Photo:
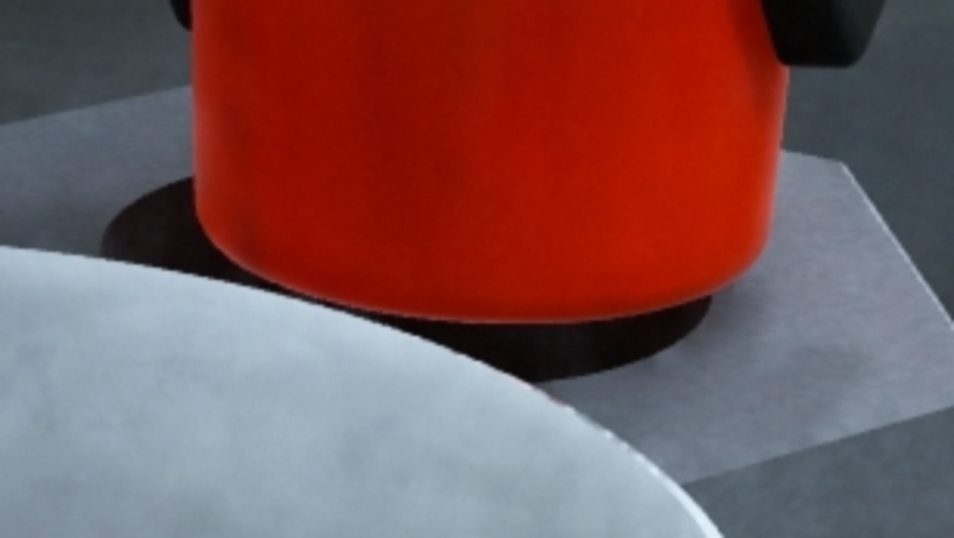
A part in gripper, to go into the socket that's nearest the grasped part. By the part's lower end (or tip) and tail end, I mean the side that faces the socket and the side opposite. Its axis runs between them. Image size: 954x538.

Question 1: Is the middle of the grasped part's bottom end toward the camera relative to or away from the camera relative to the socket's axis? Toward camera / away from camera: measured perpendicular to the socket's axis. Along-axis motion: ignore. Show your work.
Lower end at [481, 242], socket at [406, 265]
Gap along the axis ≈ 1.9 mm
Pushed straight in, it lands at [479, 262]
Its miss has a component of 9.2 px away from the camera
Scale that way ≈ 4.16 px/mm
Offset = 9.2 / 4.16 = 2.2 mm
Answer: Away
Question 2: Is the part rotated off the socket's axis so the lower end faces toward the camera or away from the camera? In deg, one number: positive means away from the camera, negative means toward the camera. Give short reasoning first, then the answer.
Lower end at [481, 242]
20 mm back along its center line: [492, 22]
If it were straight, that would be at [499, 27]
The difference has a component of 4.9 px away from the camera
At about 3.76 px/mm, that's 4.9 / 3.76 = 1.3 mm
Its tail end leans asin(1.3 / 20) = 4° that way, so its lower end points toward the camera
Answer: -4
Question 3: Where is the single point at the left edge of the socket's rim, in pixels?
[101, 241]
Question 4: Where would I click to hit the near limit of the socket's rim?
[395, 384]
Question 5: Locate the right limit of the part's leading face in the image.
[761, 257]
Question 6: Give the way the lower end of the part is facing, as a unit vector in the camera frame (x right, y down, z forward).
[-0.05, 0.93, 0.36]
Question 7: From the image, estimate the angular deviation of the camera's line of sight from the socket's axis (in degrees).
68°
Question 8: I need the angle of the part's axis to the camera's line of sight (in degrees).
73°
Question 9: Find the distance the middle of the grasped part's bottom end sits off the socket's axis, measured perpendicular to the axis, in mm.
6.8 mm
